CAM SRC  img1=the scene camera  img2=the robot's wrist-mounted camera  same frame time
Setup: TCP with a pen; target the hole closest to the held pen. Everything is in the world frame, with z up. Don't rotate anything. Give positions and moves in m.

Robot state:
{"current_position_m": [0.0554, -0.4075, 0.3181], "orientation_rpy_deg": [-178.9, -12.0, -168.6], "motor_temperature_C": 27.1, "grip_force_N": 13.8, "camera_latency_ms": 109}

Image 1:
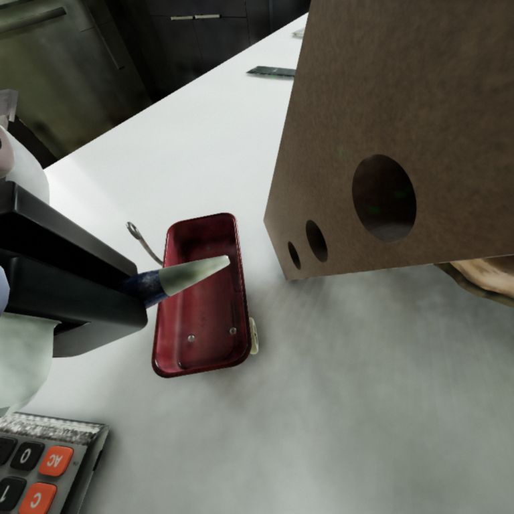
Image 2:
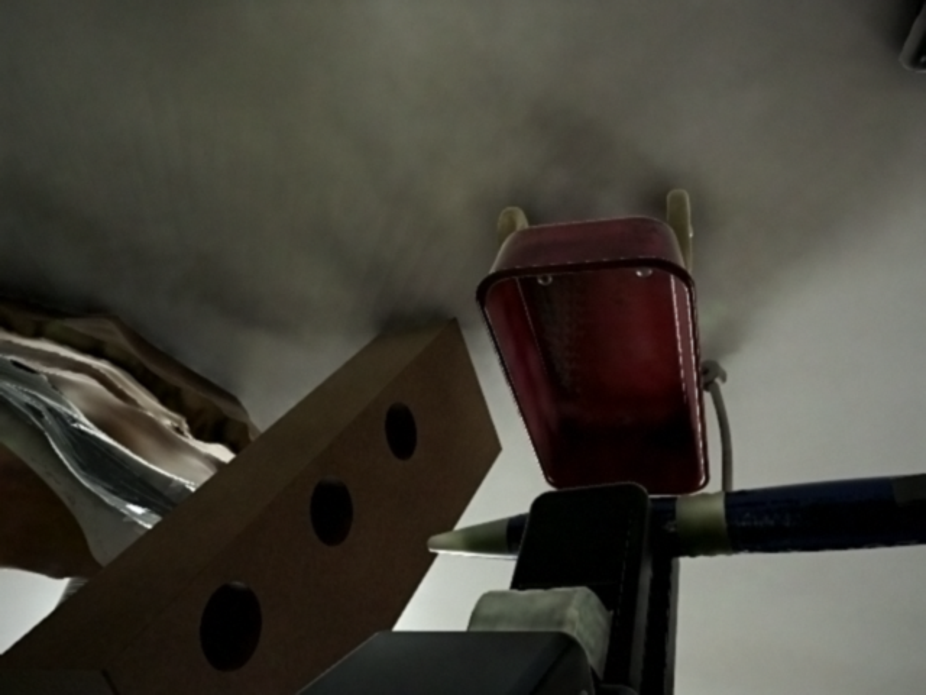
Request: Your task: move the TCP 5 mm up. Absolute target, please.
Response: [0.0554, -0.4075, 0.3231]
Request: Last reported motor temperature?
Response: 27.1 C
